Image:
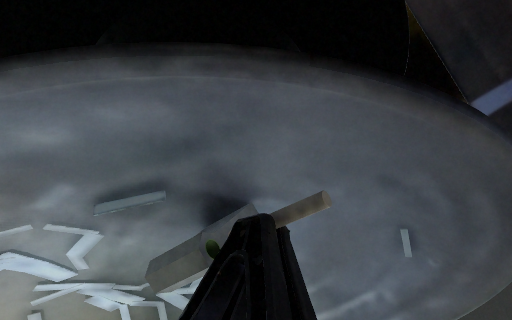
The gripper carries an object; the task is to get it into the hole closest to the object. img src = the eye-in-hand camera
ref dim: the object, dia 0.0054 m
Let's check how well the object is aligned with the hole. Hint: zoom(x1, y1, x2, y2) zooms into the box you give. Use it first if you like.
zoom(170, 150, 320, 300)
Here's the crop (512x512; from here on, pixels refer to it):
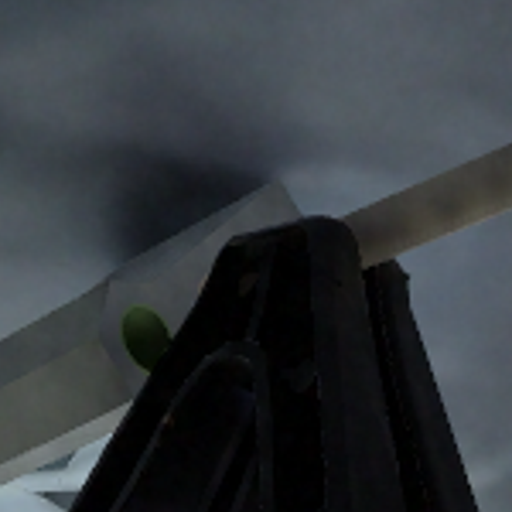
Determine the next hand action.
Tilt the object's back end 3 degrees up in the image, pivoting on its leading end. Move the object 3.2 mm away from the camera. Then guide it straight in.
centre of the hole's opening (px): (147, 339)
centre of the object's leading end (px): (214, 301)
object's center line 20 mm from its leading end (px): (374, 233)
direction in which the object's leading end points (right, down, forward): [-0.77, 0.41, 0.49]
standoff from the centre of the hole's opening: 12.6 mm
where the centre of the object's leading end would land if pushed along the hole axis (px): (128, 345)
